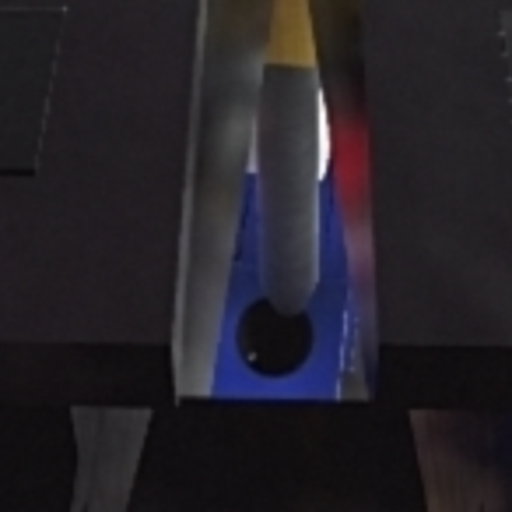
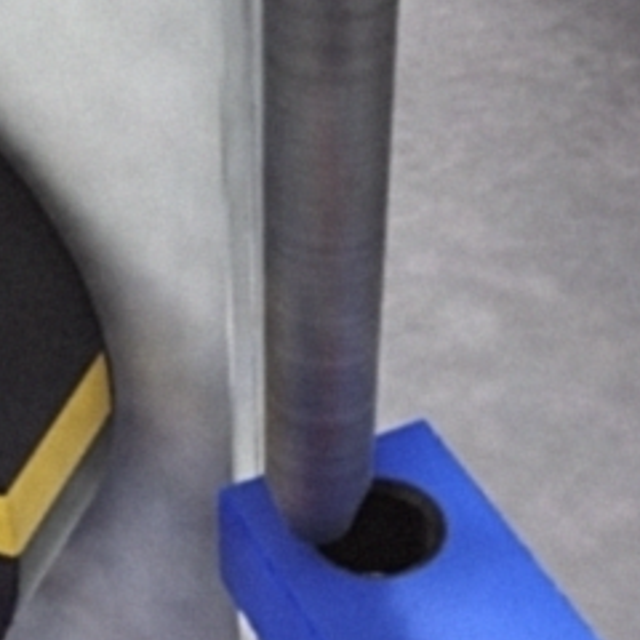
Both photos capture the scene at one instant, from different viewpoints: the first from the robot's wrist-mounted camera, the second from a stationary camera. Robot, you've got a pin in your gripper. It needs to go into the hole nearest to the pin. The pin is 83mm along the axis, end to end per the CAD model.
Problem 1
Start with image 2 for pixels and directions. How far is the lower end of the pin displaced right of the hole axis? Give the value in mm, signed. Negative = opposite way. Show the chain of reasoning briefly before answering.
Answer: Leading end at (316, 523), hole at (376, 527)
Gap along the axis ≈ 1.0 mm
Pushed straight in, it lands at (316, 534)
Its miss has a component of 59.4 px left
Scale that way ≈ 15.18 px/mm
Offset = 59.4 / 15.18 = 3.9 mm
=> -3.9
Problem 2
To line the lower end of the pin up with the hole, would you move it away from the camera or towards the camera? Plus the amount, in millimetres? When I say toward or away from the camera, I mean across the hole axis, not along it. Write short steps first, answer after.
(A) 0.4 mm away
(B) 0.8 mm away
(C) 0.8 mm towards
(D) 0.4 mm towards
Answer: Image 2: leading end at (316, 523), hole at (376, 527)
Image 1: leading end at (288, 299), hole at (274, 336)
Let g be the gap along the axis, d the offset away from image 2's camera, and s the offset to the right in image 2
s ≈ -3.9 mm
In image 2 it looks 0.0 mm out along the axis: 0.67 g + 0.74 d + 0.02 s = 0.0
In image 1 it looks 3.6 mm out along the axis: 0.47 g - 0.56 d - 0.68 s = 3.6
Solving: g = 1.0 mm, d = -0.8 mm
=> B
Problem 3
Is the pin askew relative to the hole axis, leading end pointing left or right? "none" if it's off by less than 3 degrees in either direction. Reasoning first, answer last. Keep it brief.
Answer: Leading end at (316, 523)
30 mm back along its center line: (326, 154)
If it were straight, that would be at (330, 155)
The difference has a component of 3.9 px left
At about 18.41 px/mm, that's 3.9 / 18.41 = 0.2 mm
Its rear end leans asin(0.2 / 30) = 0° that way
=> none
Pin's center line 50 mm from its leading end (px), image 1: (287, 14)
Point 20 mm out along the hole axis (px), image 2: (392, 299)
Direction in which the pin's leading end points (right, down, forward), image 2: [0.09, 0.66, 0.75]
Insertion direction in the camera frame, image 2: [0.09, 0.66, 0.75]
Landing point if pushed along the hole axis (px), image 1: (288, 304)
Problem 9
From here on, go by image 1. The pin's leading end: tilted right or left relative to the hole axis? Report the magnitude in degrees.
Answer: 0 degrees
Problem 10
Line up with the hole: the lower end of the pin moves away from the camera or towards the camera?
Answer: Towards
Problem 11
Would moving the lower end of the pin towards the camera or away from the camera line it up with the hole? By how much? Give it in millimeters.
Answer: Towards, 3.6 mm
